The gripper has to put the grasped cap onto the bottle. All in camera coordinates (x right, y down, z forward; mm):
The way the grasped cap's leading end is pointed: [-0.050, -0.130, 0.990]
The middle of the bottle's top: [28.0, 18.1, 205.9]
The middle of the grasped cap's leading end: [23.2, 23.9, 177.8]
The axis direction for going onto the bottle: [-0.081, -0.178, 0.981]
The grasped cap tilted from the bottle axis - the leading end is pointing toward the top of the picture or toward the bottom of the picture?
down
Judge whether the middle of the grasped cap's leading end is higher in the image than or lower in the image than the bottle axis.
lower
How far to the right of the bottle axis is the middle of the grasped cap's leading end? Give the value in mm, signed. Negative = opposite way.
-7
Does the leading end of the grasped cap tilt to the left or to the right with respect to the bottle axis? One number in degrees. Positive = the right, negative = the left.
1.8
